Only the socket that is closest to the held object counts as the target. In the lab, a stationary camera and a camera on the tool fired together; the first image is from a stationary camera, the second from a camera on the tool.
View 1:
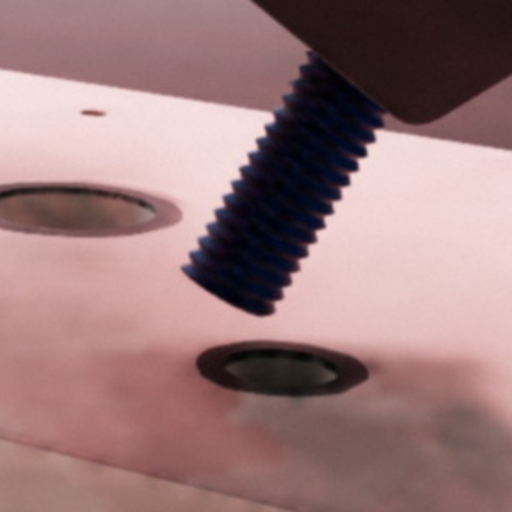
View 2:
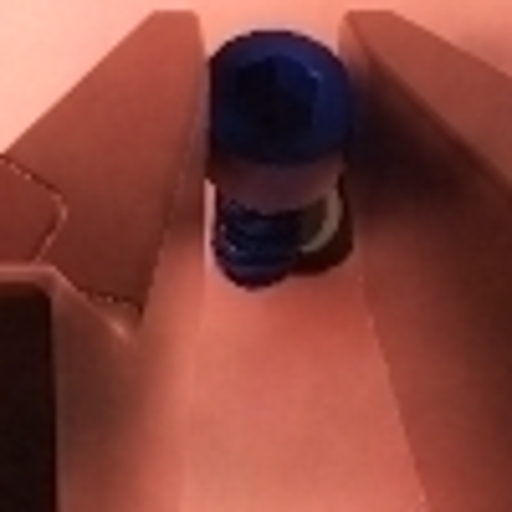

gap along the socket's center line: 4.4 mm
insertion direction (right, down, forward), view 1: [-0.08, 0.98, 0.20]
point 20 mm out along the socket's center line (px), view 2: [324, 207]
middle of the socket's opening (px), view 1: [281, 367]
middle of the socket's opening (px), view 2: [296, 207]
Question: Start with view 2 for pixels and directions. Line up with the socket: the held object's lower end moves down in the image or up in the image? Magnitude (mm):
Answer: 3.8 mm up
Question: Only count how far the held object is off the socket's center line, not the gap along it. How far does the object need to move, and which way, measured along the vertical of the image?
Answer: 3.8 mm toward the top
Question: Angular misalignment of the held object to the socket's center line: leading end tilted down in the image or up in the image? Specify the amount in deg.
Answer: 26° down
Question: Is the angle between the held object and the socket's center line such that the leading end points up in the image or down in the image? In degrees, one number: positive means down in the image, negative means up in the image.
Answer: +26
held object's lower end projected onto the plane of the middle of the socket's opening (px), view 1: [222, 346]
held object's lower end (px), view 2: [253, 249]
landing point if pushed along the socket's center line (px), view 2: [249, 247]
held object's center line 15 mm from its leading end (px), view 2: [264, 172]
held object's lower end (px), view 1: [226, 292]
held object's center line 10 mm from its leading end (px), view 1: [291, 180]
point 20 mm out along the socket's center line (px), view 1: [301, 106]
